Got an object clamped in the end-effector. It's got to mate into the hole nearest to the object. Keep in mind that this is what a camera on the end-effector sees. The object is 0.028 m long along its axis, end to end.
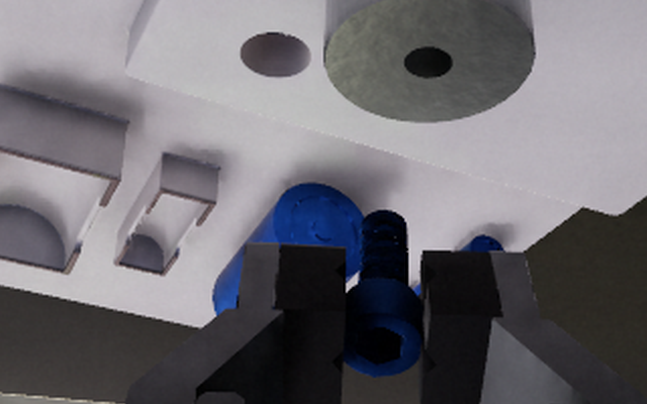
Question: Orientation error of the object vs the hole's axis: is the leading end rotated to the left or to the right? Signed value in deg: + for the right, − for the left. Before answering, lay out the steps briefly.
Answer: Leading end at x=383, y=226
20 mm back along its center line: x=381, y=308
If it were straight, that would be at x=382, y=339
The difference has a component of 0.1 px to the left
At about 6.63 px/mm, that's 0.1 / 6.63 = 0.0 mm
Its tail end leans asin(0.0 / 20) = 0° that way
Final answer: 0

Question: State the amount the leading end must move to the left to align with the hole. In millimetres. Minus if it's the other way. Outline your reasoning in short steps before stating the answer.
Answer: Leading end at x=383, y=226, hole at x=428, y=62
Gap along the axis ≈ 36.1 mm
Pushed straight in, it lands at x=384, y=54
Its miss has a component of 43.9 px to the left
Scale that way ≈ 5.49 px/mm
Offset = 43.9 / 5.49 = 8.0 mm
Final answer: -8.0

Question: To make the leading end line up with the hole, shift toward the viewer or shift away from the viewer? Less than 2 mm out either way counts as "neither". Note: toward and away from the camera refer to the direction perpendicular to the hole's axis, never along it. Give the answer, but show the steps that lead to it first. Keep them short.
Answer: Leading end at x=383, y=226, hole at x=428, y=62
Gap along the axis ≈ 36.1 mm
Pushed straight in, it lands at x=384, y=54
Its miss has a component of 8.8 px toward the viewer
Scale that way ≈ 3.46 px/mm
Offset = 8.8 / 3.46 = 2.5 mm
Final answer: away

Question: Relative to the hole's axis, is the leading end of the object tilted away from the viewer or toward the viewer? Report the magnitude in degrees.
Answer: 23 degrees away
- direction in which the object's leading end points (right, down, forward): [0.07, -0.57, 0.82]
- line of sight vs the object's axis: 37 degrees
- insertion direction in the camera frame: [0.04, -0.84, 0.53]
